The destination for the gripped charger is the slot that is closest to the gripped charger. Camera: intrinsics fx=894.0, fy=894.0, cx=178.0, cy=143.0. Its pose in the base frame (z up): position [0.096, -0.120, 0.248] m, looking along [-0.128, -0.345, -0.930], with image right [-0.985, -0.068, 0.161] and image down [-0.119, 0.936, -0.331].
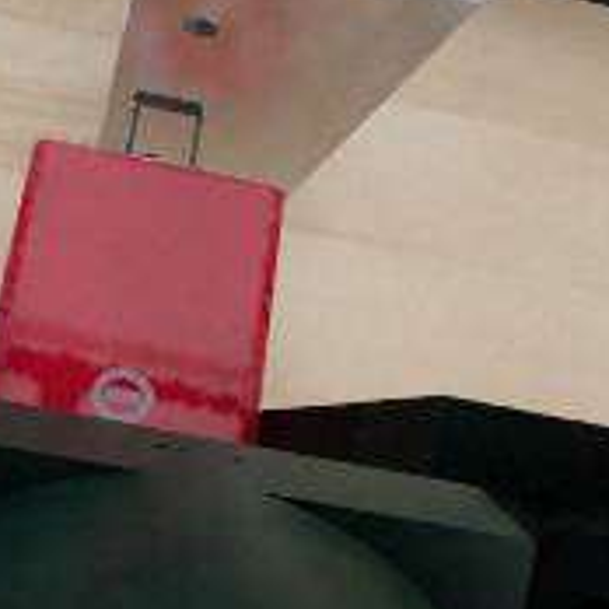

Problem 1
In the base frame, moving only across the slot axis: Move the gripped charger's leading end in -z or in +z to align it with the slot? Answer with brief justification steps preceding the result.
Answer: Move right ≈ 0.0 mm, along [-0.99, 0.09, 0.09]
Move away from the camera ≈ 3.0 mm, along [-0.09, 0.01, -1.00]
z: 0.0 × 0.09 + 3.0 × -1.0 = -3.0 mm
Answer: -z
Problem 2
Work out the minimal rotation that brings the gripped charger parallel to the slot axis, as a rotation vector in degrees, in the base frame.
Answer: [-2, 0, 1]
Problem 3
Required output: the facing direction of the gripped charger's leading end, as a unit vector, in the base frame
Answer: [-0.10, -0.99, -0.03]
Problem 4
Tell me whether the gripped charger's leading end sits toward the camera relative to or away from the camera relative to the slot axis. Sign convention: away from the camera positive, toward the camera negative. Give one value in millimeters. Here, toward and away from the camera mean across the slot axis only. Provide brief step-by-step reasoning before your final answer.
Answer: Leading end at (167, 111), slot at (168, 104)
Gap along the axis ≈ 3.0 mm
Pushed straight in, it lands at (169, 98)
Its miss has a component of 5.9 px toward the camera
Scale that way ≈ 1.92 px/mm
Offset = 5.9 / 1.92 = 3.1 mm
Answer: -3.1
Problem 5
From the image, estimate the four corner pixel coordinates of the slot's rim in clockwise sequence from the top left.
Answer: (136, 90), (206, 104), (200, 117), (132, 103)
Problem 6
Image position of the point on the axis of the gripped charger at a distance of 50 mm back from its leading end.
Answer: (123, 357)
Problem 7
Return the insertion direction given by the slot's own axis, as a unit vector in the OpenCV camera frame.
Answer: [0.15, -0.92, 0.36]
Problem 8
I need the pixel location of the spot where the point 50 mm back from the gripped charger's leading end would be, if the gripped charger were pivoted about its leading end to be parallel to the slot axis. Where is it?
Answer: (124, 359)
